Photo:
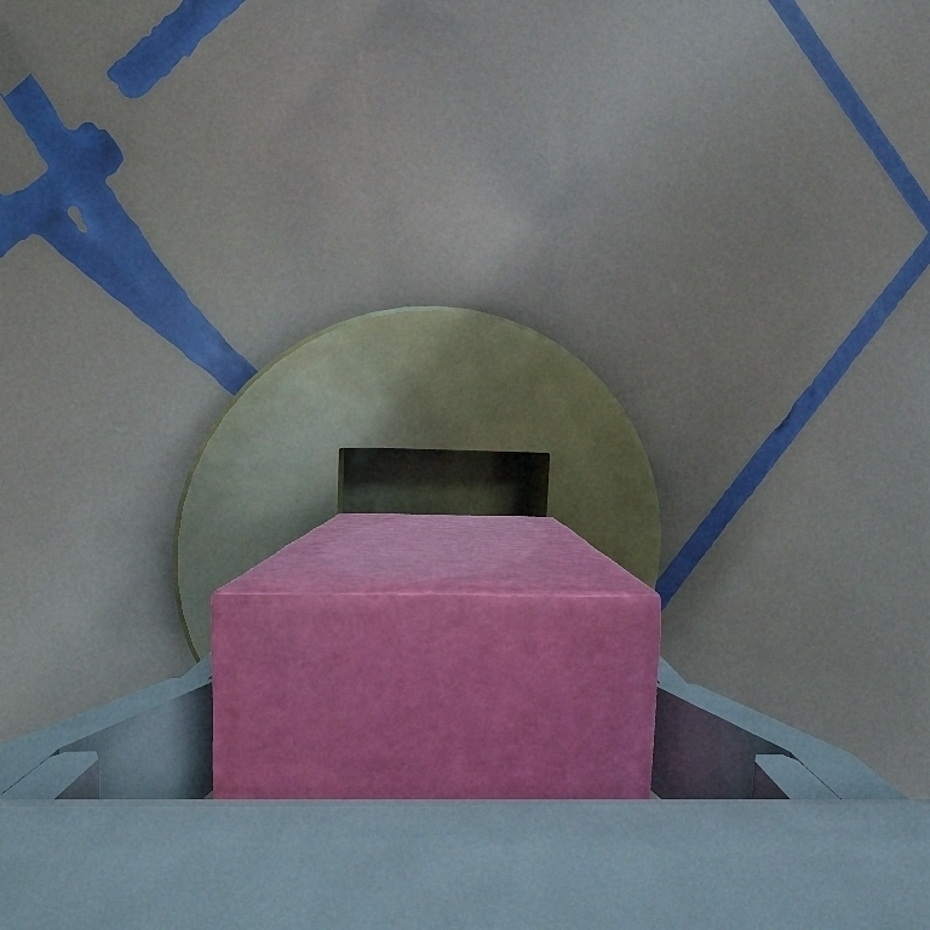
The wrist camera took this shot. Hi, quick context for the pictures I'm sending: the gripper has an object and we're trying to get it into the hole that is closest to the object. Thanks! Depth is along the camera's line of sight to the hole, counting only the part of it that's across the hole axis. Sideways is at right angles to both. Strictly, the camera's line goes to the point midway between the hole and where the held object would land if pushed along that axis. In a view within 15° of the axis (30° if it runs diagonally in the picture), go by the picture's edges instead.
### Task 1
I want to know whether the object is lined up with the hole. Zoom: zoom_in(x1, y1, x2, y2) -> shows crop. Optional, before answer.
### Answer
zoom_in(140, 370, 690, 920)
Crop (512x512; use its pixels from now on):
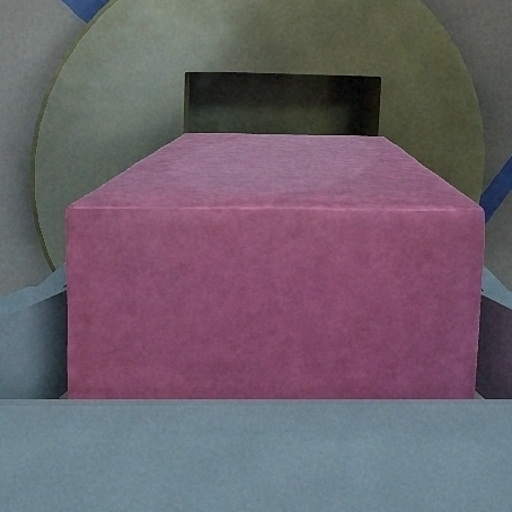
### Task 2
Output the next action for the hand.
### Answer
Swing the object's back end 9° to the right and 4° away from the viewer, pivoting on its leading end. Shift the object 8 mm to the right and 14 mm toward the viewer. Then slide it straight in.
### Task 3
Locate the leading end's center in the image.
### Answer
(281, 232)
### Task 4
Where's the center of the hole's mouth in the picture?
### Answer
(284, 172)
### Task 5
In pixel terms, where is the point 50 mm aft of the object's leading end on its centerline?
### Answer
(274, 366)
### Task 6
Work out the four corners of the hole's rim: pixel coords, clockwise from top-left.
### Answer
(183, 70), (381, 76), (372, 261), (179, 275)
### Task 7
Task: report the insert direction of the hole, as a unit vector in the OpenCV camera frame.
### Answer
[-0.20, -0.06, 0.98]
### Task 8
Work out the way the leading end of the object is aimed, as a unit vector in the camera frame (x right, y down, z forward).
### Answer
[-0.03, -0.05, 1.00]
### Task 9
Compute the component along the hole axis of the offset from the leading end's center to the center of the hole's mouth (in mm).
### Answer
7 mm
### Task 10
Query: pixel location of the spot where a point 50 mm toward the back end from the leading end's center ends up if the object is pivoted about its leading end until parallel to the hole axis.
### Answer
(325, 365)
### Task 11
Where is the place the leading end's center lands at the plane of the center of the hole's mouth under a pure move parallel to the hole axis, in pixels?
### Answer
(278, 222)
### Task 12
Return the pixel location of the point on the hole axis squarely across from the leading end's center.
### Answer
(288, 179)
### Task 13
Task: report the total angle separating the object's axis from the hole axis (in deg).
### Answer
10°
